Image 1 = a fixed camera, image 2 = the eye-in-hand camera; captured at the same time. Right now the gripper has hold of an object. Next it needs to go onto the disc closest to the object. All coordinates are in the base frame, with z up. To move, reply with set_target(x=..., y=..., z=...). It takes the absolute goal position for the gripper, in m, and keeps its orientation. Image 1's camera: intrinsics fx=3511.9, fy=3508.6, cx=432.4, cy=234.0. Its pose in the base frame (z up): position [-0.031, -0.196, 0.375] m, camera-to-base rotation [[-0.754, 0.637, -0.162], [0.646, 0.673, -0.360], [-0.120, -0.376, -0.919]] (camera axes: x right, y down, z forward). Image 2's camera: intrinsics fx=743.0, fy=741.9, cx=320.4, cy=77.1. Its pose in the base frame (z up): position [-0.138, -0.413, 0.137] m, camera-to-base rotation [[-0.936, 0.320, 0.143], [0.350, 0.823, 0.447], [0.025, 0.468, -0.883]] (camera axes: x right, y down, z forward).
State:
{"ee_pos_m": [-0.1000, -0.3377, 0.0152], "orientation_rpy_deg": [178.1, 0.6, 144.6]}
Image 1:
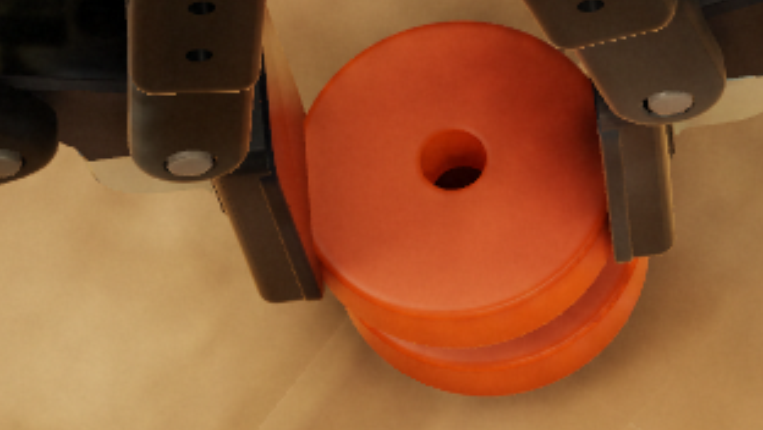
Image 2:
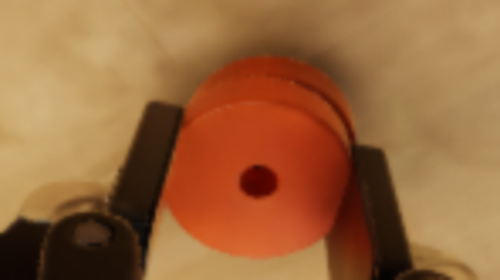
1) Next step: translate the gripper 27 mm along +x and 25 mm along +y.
set_target(x=-0.0730, y=-0.3127, z=0.0152)
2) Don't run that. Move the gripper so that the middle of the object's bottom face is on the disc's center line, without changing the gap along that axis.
set_target(x=-0.1008, y=-0.3355, z=0.0152)
